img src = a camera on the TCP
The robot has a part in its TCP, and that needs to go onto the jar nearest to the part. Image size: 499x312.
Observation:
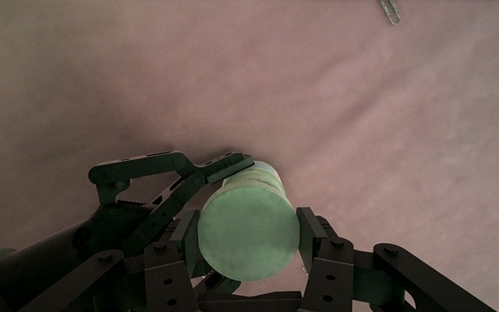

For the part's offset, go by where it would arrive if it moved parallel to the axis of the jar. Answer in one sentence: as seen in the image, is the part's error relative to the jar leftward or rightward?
Its error is leftward.
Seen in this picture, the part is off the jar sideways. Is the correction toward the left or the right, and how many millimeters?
Toward the right, 3.2 mm
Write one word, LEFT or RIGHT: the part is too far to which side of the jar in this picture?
LEFT
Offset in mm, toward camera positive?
4.3 mm
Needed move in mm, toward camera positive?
-4.3 mm
